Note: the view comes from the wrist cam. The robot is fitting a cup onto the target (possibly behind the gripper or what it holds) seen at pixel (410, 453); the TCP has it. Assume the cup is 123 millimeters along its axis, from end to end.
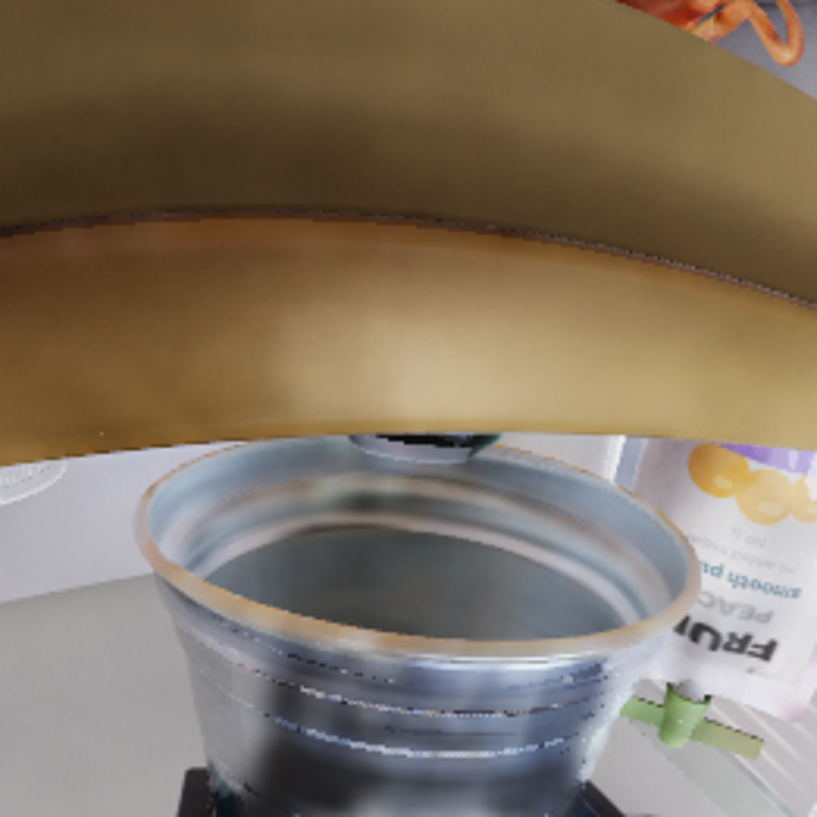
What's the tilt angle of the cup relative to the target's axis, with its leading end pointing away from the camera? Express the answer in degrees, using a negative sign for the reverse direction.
2

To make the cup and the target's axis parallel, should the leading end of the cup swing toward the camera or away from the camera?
toward

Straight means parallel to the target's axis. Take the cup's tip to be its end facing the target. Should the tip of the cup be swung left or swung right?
It should be swung right.

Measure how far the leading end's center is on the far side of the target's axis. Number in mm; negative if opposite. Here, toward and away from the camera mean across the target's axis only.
-1.8

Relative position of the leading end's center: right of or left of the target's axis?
right

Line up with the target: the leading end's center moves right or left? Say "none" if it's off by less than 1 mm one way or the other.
left
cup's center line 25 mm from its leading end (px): (409, 627)
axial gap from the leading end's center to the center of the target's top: 7.2 mm
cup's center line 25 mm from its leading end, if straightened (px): (405, 623)
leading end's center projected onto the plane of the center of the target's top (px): (426, 458)
